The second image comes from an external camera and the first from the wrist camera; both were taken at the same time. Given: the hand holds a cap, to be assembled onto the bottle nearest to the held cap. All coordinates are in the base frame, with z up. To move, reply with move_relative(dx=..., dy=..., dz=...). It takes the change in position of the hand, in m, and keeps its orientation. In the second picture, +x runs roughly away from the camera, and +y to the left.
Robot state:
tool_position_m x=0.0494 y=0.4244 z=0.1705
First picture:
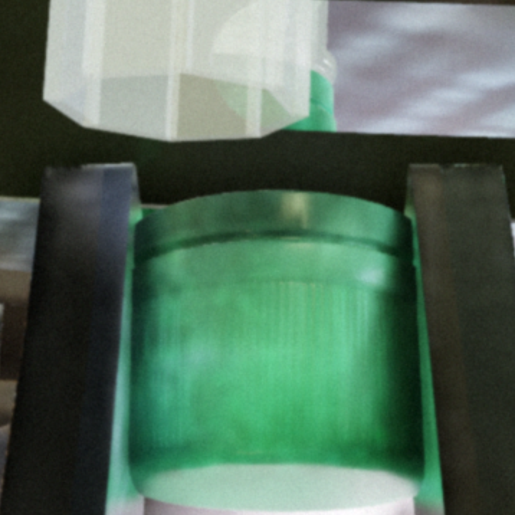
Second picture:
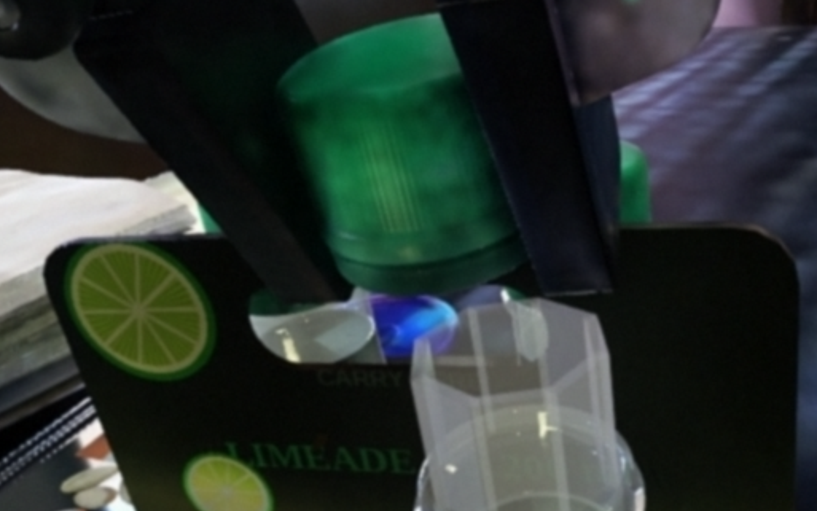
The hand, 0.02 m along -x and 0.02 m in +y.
move_relative(dx=-0.0200, dy=0.0200, dz=0.0000)
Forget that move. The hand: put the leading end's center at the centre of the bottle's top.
move_relative(dx=-0.0115, dy=-0.0061, dz=-0.0087)
